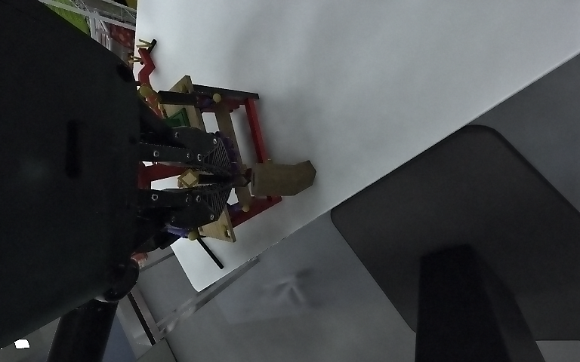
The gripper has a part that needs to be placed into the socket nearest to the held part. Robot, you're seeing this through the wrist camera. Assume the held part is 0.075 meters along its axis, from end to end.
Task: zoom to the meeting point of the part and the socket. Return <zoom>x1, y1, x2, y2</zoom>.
<zoom>170, 140, 270, 240</zoom>
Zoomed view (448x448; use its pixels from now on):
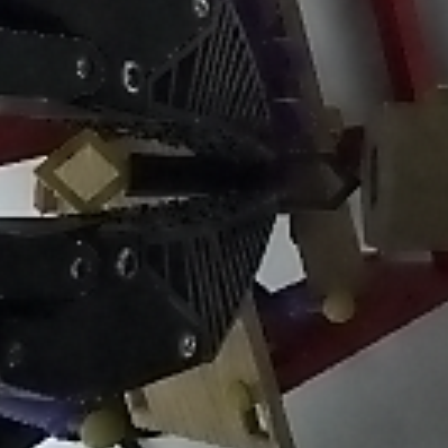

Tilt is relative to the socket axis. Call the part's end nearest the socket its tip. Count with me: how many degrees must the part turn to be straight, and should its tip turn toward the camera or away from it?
9.2 degrees, toward the camera.

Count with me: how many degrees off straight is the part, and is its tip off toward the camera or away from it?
9.2 degrees, away from the camera.

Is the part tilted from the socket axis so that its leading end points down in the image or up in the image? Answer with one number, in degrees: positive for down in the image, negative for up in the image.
1.0

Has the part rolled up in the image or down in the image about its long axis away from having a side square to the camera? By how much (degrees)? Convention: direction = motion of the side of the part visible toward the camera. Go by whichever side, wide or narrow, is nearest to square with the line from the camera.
Can't tell exactly from this view: probably between 30.0° up and 2.0° up. I'd look again from closer, or from another side.

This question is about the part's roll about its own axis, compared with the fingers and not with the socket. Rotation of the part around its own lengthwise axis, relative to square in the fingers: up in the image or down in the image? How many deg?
Can't tell exactly from this view: somewhere between 34.0° up and 6.0° up. A closer look or another angle would help.

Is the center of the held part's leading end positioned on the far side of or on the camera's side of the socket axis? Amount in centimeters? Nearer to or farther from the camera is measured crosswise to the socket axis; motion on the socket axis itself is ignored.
Can't tell exactly from this view: probably between 1.30 cm to the camera's side and 0.50 cm to the far side. A closer look or another angle would help.
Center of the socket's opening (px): [373, 177]
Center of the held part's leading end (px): [360, 183]
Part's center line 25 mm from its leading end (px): [265, 179]
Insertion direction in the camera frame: [0.92, 0.02, 0.39]
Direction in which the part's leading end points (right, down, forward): [0.85, 0.03, 0.53]
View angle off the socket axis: 78.3°
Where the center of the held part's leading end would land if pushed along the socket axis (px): [372, 183]
